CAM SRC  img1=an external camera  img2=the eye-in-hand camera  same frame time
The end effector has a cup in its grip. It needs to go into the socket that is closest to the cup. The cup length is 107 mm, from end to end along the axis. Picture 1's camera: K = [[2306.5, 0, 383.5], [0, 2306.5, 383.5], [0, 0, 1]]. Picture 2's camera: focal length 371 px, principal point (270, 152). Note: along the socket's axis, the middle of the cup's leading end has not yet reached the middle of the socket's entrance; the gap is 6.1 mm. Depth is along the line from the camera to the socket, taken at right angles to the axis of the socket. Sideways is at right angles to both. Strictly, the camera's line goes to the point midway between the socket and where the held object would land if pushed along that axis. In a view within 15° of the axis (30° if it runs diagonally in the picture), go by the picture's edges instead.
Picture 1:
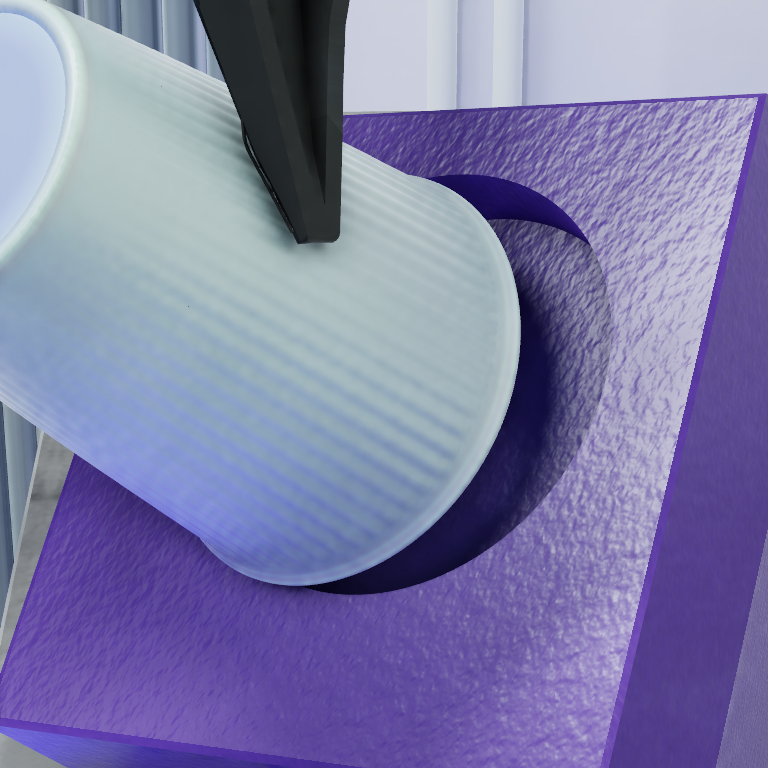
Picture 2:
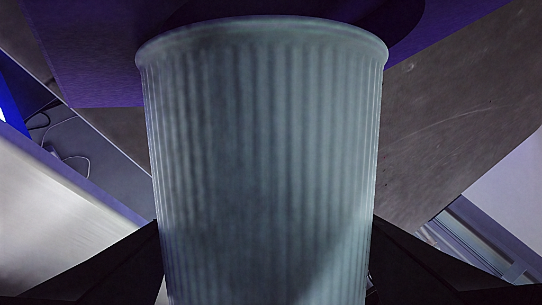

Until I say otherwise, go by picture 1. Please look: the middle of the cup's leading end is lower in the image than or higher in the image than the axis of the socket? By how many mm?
lower, 7.9 mm

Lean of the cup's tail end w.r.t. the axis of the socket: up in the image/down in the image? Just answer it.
down

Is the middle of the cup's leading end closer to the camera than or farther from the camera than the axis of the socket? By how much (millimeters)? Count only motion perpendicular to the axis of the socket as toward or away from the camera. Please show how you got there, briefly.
Picture 1: leading end at (340, 377), socket at (400, 376)
Picture 2: leading end at (261, 63), socket at (287, 43)
Let g be the gap along the axis, d the offset away from picture 1's camera, and s the offset downward in picture 1
s ≈ 7.9 mm
In picture 1 it looks 8.6 mm out along the axis: 0.66 g + 0.76 d - 0.01 s = 8.6
In picture 2 it looks 5.1 mm out along the axis: 0.93 g - 0.33 d + 0.19 s = 5.1
Solving: g = 6.1 mm, d = 6.2 mm
=> farther, 6.2 mm

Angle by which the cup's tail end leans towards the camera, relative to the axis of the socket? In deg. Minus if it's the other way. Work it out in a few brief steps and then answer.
If it were straight, the cup would be seen about 42° from end-on
It's seen about 43° from end-on
Its tail end leans 43 - 42 = 1° farther from the camera, so its leading end points closer to the camera
=> -1

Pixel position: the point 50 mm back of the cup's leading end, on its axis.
(174, 279)

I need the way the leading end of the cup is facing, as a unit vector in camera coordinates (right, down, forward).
[0.57, 0.35, 0.74]

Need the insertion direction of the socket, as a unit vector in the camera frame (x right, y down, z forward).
[0.49, 0.44, 0.75]

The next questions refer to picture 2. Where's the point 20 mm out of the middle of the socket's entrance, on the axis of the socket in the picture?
(295, 99)

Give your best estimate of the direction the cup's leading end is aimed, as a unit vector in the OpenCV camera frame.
[-0.02, -1.00, 0.05]

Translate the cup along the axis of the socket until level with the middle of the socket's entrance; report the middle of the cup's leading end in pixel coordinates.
(259, 46)

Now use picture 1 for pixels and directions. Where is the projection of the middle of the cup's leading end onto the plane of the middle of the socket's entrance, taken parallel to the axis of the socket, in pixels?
(355, 391)
